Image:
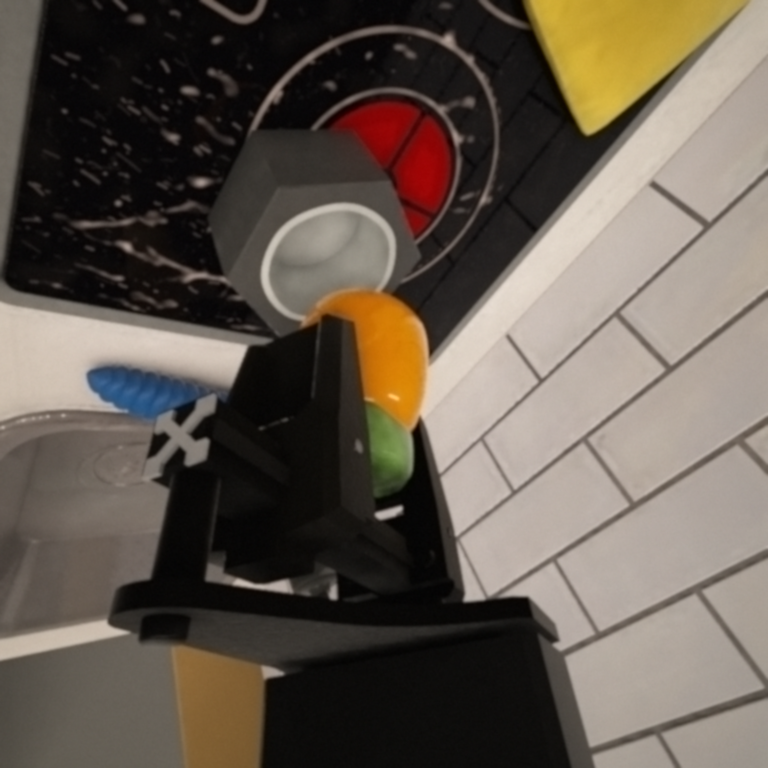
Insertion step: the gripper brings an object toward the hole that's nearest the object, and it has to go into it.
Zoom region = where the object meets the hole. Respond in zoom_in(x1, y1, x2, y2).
zoom_in(180, 150, 480, 450)
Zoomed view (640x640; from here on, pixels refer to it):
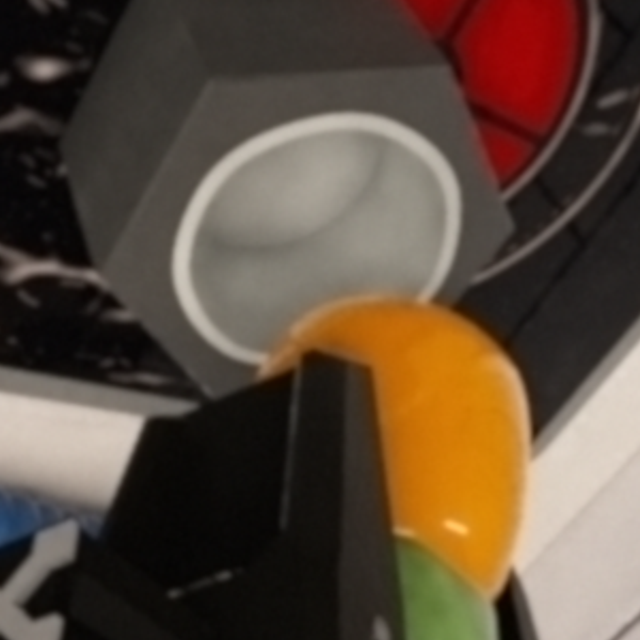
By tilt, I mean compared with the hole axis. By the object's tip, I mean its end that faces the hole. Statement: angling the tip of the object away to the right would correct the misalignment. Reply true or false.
false
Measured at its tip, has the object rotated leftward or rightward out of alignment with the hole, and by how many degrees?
Rightward, 28.5°
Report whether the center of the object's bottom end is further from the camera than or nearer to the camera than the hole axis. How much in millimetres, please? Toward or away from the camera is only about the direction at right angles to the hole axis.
further, 3.8 mm
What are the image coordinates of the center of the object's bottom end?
[397, 366]
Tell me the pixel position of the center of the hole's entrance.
[322, 253]
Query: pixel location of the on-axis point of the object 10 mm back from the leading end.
[387, 425]
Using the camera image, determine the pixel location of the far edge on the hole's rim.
[366, 338]
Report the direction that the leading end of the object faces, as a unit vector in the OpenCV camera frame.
[0.11, -0.85, 0.52]
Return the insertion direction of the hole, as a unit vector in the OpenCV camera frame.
[-0.37, -0.74, 0.56]
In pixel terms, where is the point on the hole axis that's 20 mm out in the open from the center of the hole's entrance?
[368, 344]
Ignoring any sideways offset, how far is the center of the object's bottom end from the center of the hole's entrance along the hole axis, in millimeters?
22.3 mm
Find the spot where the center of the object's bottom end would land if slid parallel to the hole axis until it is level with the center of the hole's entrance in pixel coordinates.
[344, 264]
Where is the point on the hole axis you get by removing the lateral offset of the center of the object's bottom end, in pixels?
[374, 356]
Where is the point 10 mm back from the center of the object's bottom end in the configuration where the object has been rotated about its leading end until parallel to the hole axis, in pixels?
[424, 417]
